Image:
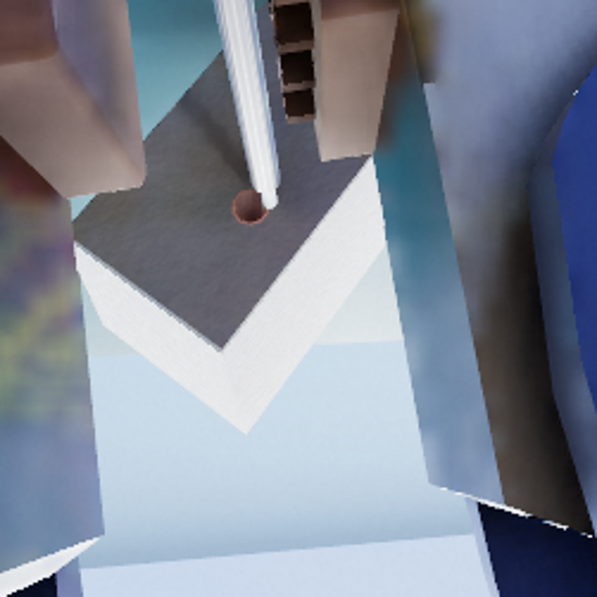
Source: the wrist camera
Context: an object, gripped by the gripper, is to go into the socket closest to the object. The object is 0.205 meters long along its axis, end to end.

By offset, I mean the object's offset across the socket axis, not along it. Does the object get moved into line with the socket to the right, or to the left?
left
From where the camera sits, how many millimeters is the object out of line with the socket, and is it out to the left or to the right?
3.0 mm, to the right
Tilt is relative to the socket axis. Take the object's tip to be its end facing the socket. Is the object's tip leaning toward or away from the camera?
It's leaning away from the camera.
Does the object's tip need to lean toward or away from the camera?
It needs to lean toward the camera.
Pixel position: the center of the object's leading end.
(269, 201)
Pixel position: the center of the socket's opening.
(250, 206)
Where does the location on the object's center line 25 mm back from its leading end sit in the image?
(259, 144)
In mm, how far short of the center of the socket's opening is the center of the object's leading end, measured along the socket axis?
1.1 mm
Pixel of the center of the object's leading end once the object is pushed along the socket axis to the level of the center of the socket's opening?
(270, 204)
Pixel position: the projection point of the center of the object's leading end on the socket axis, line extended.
(249, 203)
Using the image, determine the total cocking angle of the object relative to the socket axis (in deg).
7.8 degrees
